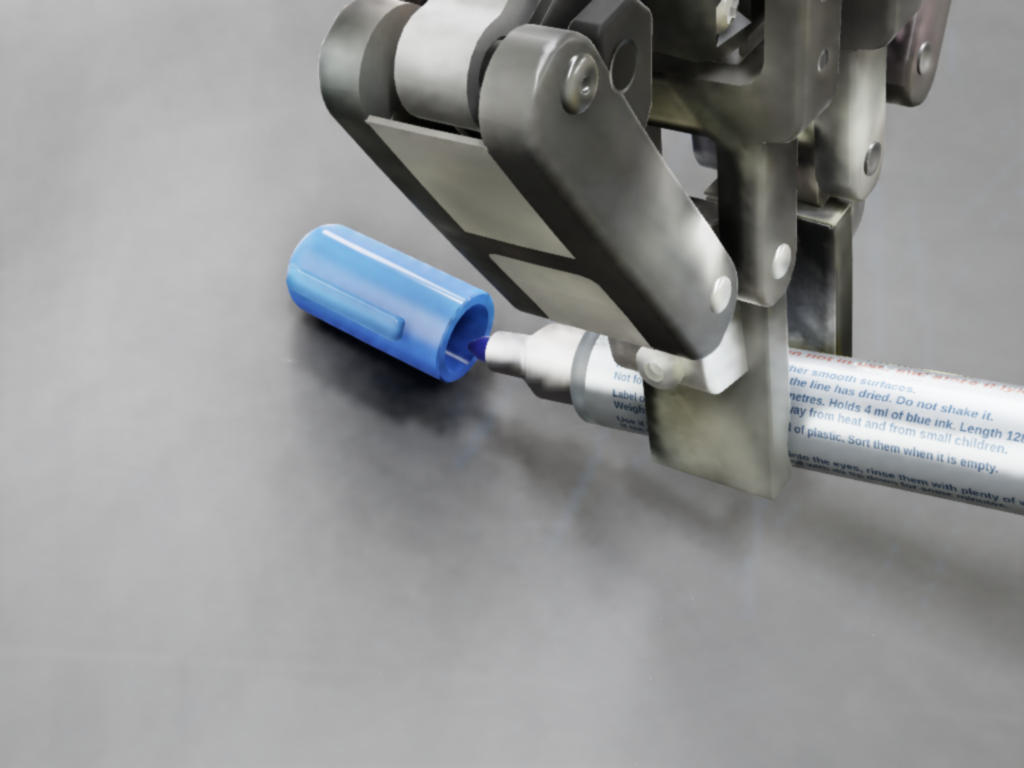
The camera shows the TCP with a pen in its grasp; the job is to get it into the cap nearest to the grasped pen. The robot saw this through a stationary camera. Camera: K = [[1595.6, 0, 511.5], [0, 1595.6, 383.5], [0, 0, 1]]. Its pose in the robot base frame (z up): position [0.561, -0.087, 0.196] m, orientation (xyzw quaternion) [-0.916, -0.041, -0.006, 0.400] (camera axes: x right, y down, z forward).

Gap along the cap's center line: 1.6 mm
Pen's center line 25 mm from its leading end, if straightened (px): (589, 404)
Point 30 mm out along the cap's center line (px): (611, 408)
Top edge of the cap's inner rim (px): (483, 304)
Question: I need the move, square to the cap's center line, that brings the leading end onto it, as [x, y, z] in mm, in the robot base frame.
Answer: [0.8, 1.4, -0.2]
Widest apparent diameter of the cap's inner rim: 74 px
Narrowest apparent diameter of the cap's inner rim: 31 px
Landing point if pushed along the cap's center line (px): (461, 342)
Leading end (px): (469, 346)
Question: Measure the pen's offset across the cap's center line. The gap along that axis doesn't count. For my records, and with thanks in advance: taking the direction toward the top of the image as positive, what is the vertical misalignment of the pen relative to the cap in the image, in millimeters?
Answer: -1.1 mm
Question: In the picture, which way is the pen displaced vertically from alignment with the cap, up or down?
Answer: Down
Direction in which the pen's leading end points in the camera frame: [-0.81, -0.16, 0.57]
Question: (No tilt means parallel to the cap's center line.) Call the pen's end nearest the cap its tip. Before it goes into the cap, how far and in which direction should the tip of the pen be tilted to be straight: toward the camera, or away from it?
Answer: 13° toward the camera
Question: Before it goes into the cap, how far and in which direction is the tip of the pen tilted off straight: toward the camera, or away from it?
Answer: 13° away from the camera
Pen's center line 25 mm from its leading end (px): (587, 368)
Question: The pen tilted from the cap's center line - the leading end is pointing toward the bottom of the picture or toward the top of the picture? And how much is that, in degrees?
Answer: 12 degrees down
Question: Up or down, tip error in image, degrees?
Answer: Down 12°
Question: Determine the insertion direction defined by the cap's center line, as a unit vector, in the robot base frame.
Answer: [-0.86, 0.50, 0.00]
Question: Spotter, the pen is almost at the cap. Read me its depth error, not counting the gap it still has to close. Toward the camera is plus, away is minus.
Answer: +1.2 mm
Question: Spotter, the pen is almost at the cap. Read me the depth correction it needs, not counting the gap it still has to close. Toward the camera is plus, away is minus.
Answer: -1.2 mm
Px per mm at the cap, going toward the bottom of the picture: 5.7
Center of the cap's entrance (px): (466, 338)
